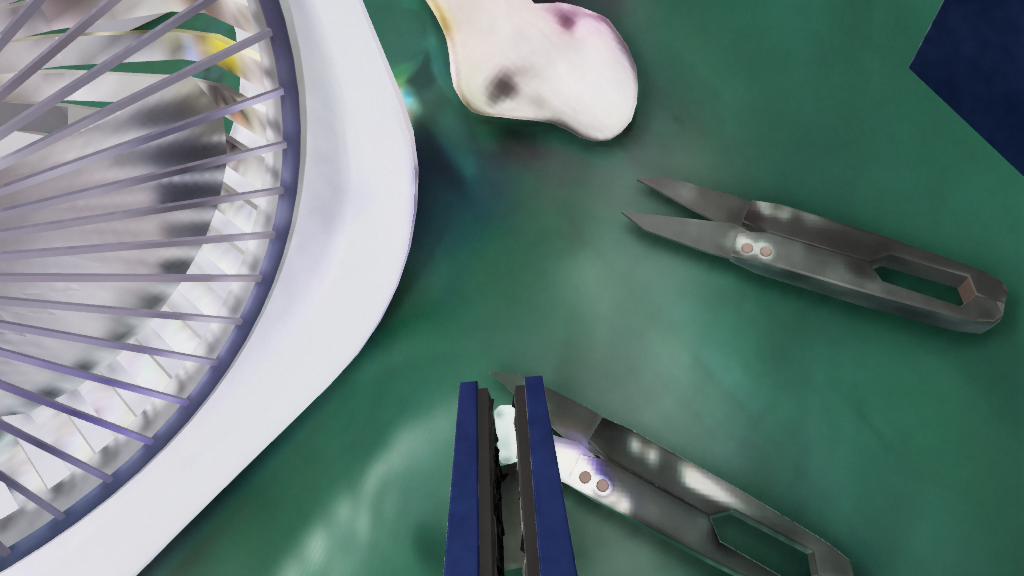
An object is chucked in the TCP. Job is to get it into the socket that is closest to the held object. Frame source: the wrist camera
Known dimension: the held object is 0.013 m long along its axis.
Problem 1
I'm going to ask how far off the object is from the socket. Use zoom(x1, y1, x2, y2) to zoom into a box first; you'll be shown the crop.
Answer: zoom(450, 380, 580, 510)
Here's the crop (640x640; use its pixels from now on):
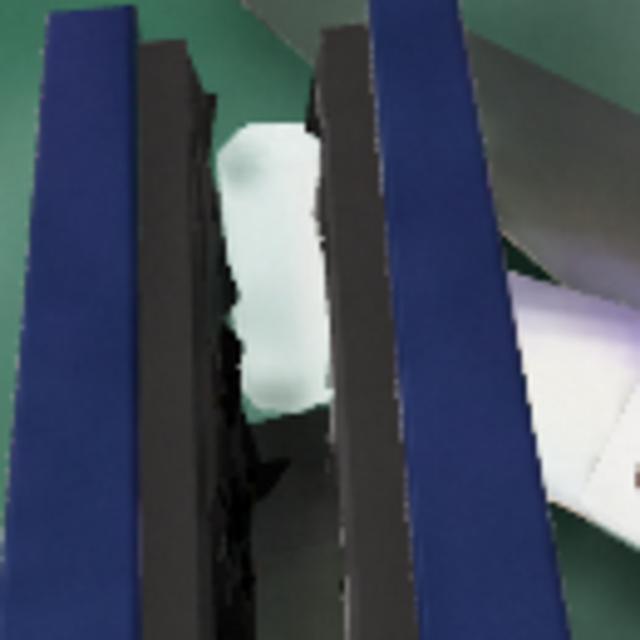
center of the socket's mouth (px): [230, 495]
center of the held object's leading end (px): [301, 401]
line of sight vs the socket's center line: 47°
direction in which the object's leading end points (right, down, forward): [0.09, 0.96, 0.27]
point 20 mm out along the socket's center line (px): [140, 155]
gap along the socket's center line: 6.8 mm
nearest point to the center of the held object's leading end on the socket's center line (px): [200, 384]
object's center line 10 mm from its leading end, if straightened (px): [259, 228]
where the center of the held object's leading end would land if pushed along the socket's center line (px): [329, 514]
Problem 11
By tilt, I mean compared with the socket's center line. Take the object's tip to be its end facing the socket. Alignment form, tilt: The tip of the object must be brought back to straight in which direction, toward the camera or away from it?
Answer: The tip must be brought back 13° away from the camera.
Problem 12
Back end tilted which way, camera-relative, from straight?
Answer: Away from the camera.
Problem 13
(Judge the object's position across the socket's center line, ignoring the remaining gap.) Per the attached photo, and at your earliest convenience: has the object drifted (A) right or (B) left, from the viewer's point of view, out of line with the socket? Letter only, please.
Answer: A
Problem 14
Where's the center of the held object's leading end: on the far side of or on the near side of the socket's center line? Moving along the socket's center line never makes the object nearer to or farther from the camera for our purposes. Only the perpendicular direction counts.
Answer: near side
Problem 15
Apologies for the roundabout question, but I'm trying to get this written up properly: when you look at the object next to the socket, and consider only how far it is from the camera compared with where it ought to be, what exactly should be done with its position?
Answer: Move it farther from the camera
